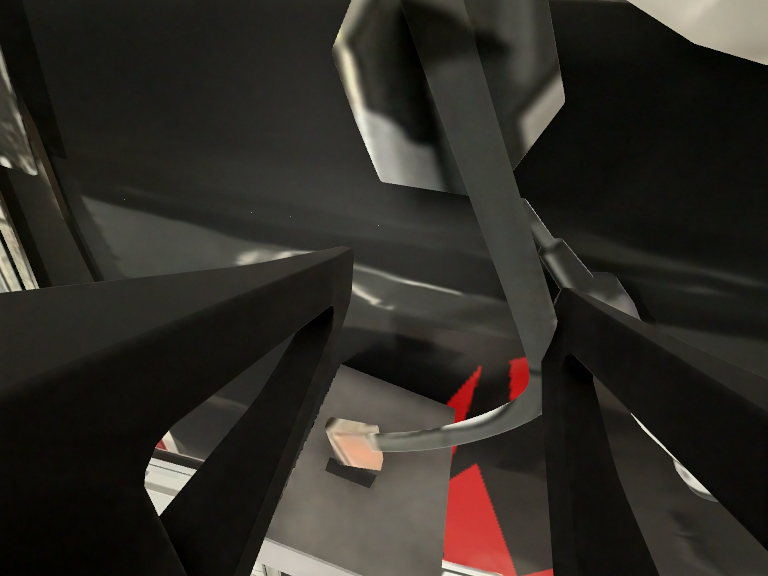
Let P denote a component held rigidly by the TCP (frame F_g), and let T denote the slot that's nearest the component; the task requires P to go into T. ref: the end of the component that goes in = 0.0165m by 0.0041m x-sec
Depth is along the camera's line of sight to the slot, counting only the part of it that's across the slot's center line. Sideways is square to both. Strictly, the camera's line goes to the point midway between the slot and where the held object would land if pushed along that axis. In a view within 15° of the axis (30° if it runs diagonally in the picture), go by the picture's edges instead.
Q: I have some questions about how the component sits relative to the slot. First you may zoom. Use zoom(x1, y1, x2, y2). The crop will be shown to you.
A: zoom(290, 300, 530, 540)
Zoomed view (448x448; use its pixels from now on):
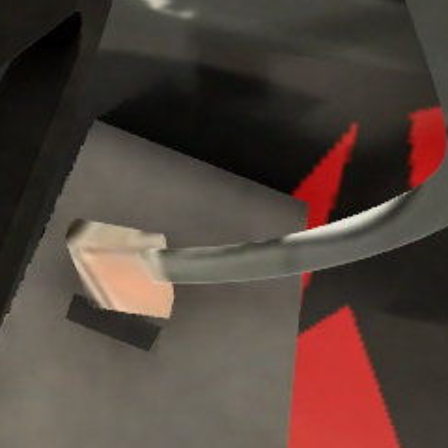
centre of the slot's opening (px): (114, 323)
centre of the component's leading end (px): (125, 303)
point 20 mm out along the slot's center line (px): (142, 266)
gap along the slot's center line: 8.2 mm
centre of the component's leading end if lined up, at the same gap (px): (125, 301)
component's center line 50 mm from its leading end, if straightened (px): (216, 122)
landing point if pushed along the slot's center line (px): (114, 326)
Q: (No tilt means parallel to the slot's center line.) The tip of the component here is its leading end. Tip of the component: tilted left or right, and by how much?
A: Right by 13°
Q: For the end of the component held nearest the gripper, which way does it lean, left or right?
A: left
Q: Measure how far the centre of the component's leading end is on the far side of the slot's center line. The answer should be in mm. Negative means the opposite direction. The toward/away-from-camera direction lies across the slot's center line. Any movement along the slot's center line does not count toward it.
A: -0.4
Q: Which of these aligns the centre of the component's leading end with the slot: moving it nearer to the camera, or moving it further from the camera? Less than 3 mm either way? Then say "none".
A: none
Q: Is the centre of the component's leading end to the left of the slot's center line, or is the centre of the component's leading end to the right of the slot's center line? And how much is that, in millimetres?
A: right, 0.3 mm
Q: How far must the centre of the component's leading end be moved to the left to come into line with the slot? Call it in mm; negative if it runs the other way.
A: 0.3
